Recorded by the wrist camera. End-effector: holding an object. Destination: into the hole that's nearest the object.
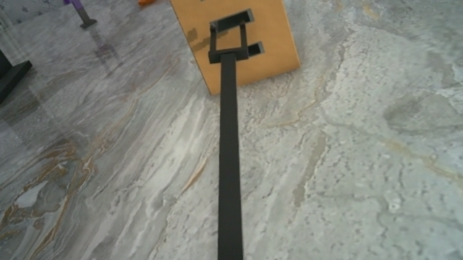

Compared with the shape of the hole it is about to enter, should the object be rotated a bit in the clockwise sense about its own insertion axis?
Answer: No
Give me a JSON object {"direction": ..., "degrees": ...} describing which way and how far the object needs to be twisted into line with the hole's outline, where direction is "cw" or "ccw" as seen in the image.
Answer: {"direction": "ccw", "degrees": 12}
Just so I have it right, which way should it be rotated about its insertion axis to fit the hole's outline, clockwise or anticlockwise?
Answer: Anticlockwise
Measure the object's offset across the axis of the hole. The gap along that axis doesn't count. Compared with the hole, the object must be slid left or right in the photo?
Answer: Right
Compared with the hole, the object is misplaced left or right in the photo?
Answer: Left
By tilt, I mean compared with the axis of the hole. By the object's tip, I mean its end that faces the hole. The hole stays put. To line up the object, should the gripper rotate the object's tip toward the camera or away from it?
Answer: Rotate the tip 5° away from the camera.
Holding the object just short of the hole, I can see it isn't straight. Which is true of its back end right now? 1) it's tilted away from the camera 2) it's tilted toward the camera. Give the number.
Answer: 1
